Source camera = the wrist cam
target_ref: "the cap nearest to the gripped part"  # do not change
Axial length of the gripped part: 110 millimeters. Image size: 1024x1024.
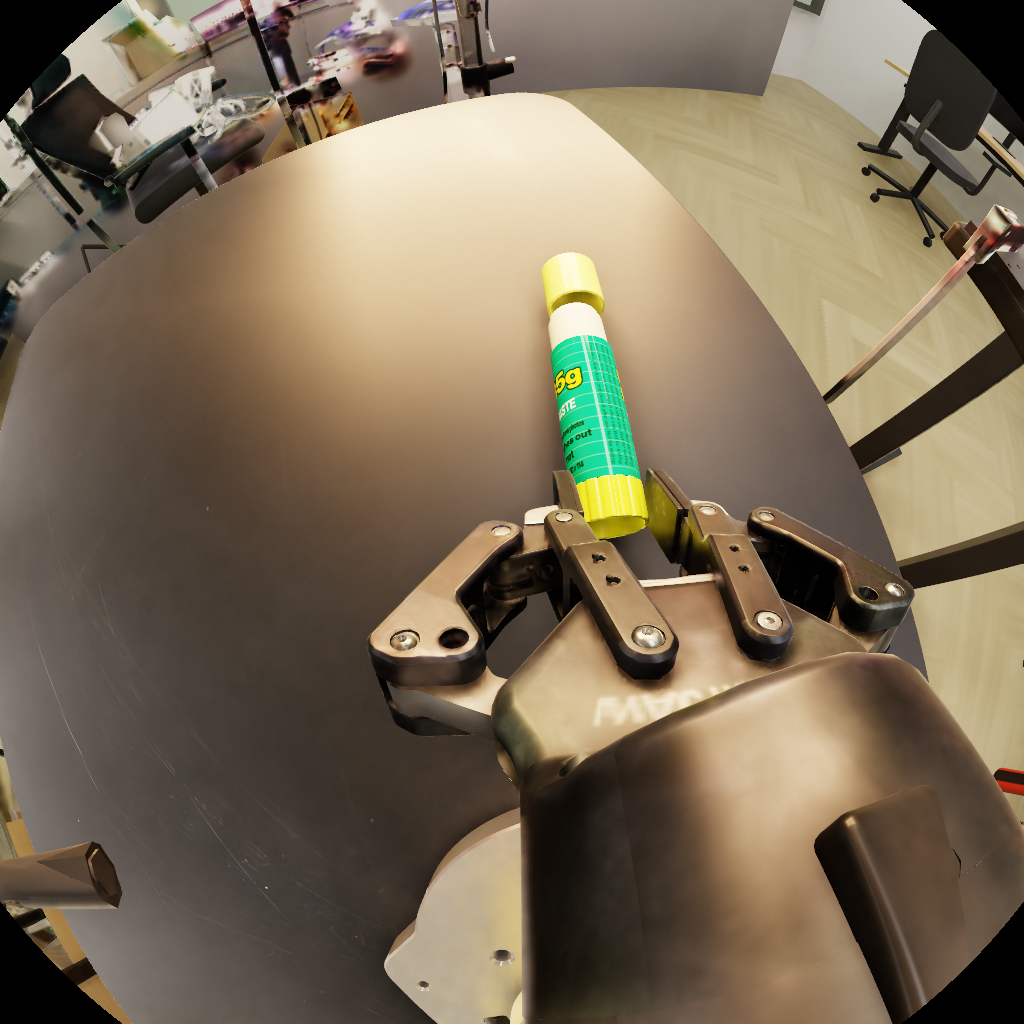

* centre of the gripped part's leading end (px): x=573, y=319
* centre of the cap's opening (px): x=576, y=309
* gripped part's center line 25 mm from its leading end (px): x=581, y=356
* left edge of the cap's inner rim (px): x=550, y=314
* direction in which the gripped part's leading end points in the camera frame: [-0.07, -0.94, 0.34]
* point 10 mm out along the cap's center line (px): x=579, y=323
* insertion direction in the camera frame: [-0.08, -0.96, 0.26]
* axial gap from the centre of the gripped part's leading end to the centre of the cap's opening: 8.7 mm
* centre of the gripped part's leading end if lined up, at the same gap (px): x=579, y=321
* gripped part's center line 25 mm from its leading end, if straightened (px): x=581, y=358
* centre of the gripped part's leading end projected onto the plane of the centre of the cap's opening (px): x=571, y=306
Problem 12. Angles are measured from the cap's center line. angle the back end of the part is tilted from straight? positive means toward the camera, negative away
+4.5°
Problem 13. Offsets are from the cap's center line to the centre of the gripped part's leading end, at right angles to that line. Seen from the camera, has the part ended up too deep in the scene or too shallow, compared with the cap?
Too shallow
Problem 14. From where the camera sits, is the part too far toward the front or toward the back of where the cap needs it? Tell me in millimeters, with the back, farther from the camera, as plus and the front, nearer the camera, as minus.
-2.9 mm
